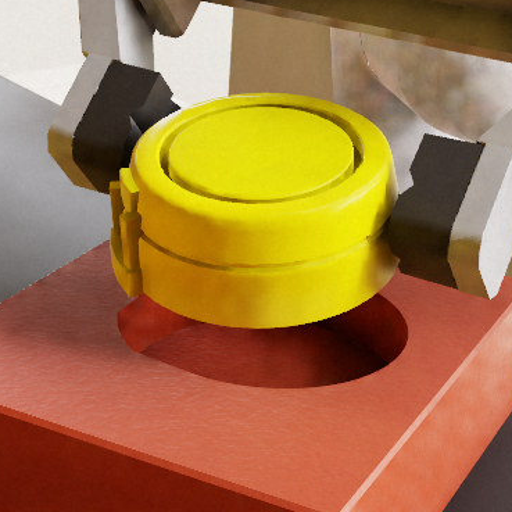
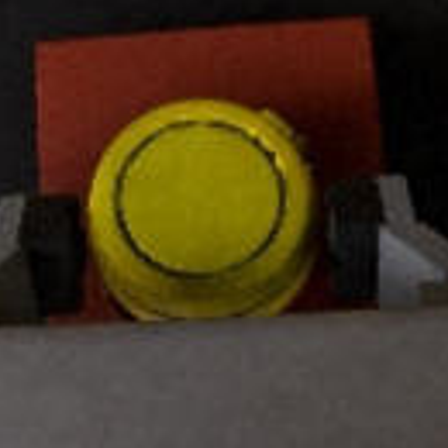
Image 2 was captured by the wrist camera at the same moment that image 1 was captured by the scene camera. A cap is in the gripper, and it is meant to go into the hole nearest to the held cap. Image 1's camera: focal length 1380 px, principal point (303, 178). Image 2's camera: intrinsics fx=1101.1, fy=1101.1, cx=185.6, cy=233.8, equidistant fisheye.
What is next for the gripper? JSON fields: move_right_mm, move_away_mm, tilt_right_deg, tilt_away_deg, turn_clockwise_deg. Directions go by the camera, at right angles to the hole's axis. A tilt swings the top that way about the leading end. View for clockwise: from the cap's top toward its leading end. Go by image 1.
{"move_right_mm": 1.8, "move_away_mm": -1.1, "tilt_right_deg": 5, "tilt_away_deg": 10, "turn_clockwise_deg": 0}
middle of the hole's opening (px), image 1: (263, 320)
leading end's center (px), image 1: (257, 249)
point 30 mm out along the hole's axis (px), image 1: (275, 146)
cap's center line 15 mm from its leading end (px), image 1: (254, 168)
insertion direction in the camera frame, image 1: [-0.07, 0.93, 0.35]
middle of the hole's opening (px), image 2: (201, 234)
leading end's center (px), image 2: (209, 226)
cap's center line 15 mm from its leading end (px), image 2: (205, 198)
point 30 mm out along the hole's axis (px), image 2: (194, 210)
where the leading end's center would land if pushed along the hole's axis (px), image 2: (211, 235)
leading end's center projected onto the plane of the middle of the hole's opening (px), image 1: (252, 317)
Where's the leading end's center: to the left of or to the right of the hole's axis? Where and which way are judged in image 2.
right
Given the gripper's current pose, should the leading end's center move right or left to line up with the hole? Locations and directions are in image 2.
left
